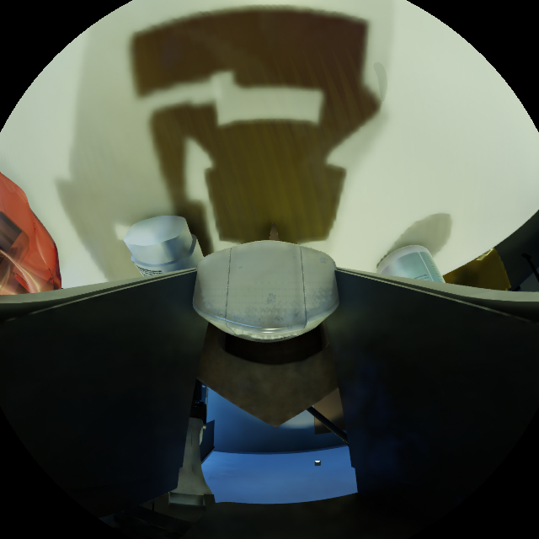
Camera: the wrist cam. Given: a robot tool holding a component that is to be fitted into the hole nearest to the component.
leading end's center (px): [266, 305]
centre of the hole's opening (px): [274, 327]
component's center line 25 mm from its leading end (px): [265, 283]
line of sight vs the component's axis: 15°
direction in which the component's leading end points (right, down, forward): [0.01, 0.43, 0.90]
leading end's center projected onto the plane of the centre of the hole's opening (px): [267, 309]

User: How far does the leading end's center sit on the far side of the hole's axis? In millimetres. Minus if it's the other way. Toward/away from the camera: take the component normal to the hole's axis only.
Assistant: 8.0

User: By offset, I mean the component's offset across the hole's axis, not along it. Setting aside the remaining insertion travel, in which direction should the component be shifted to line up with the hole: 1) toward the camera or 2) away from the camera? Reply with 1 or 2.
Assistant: 1

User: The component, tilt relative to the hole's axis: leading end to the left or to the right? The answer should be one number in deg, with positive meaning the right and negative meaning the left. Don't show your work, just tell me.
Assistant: 0

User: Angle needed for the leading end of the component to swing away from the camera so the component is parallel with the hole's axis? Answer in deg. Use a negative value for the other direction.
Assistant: -13

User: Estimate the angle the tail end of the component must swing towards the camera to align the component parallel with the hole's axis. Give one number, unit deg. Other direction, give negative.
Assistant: -13
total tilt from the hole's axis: 13°
